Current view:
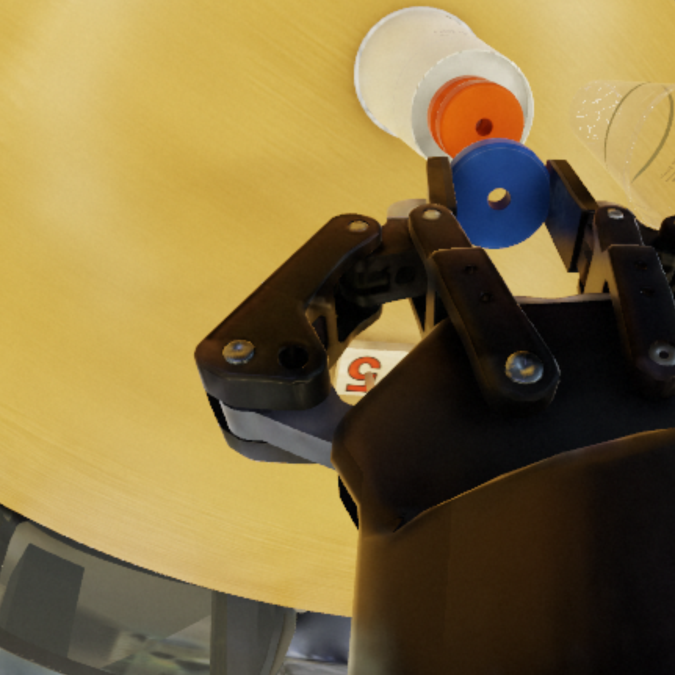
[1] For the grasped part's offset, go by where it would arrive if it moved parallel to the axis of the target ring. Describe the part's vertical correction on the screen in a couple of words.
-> Move it up
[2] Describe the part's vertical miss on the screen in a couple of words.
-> Too far down
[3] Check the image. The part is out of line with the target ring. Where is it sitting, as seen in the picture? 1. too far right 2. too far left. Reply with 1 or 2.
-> 2
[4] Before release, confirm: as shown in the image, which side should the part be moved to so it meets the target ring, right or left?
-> Right
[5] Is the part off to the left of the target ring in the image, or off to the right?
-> It's off to the left.
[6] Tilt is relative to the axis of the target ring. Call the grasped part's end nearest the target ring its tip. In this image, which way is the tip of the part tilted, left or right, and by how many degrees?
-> Right, 11 degrees
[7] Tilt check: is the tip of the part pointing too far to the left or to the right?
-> right
